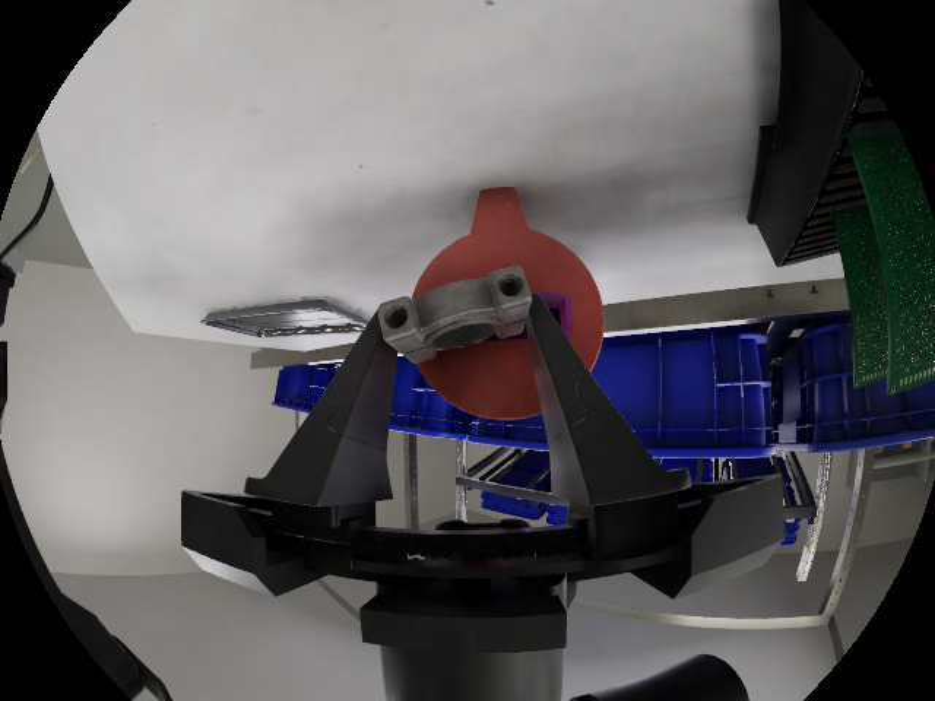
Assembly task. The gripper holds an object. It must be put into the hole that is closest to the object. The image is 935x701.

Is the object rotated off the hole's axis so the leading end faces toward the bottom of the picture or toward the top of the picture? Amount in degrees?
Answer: Down, 6 degrees
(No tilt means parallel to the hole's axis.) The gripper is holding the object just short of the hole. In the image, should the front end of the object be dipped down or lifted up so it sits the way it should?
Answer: up
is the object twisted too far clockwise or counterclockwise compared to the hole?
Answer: counterclockwise
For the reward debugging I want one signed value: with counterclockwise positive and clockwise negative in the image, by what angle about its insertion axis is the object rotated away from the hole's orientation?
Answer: 15°
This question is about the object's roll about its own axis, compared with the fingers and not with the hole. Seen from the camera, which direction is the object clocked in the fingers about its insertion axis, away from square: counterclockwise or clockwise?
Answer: counterclockwise
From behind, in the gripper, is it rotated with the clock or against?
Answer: against
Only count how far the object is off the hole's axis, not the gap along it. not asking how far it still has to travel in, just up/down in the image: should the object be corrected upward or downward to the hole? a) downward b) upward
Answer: b
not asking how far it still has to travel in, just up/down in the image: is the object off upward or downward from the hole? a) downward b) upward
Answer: a
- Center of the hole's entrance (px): [503, 317]
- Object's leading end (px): [463, 334]
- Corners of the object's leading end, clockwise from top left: [406, 335], [513, 305], [522, 334], [412, 365]
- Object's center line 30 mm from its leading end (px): [455, 310]
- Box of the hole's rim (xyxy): [443, 293, 567, 341]
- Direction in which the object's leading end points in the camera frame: [0.08, 0.22, 0.97]
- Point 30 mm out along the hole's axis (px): [497, 298]
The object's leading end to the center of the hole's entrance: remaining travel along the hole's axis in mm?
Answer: Hard to tell from nearly end-on: roughly 0 to 7 mm. A side view would help.
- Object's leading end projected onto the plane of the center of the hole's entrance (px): [464, 335]
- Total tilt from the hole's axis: 8 degrees
